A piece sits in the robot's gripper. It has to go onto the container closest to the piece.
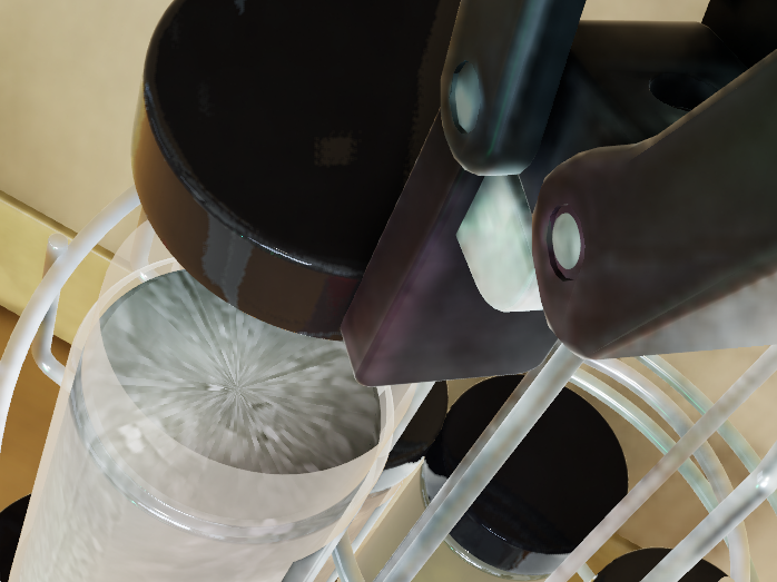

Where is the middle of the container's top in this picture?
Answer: (238, 387)
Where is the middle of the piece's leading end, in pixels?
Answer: (334, 171)
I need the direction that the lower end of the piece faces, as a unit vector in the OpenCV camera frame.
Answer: [-0.24, 0.47, 0.85]
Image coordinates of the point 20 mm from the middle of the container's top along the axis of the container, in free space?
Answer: (276, 302)
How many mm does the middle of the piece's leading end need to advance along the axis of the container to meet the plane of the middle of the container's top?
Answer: 39.0 mm
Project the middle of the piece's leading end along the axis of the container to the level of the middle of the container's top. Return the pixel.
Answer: (252, 353)
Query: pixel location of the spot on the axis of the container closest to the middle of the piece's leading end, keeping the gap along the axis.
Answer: (318, 208)
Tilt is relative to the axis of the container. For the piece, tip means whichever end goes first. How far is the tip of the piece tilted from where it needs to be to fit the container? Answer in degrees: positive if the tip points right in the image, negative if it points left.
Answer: +4°
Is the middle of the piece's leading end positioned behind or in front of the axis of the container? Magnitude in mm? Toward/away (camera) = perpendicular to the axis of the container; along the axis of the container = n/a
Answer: behind, 5.7 mm
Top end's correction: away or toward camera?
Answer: away
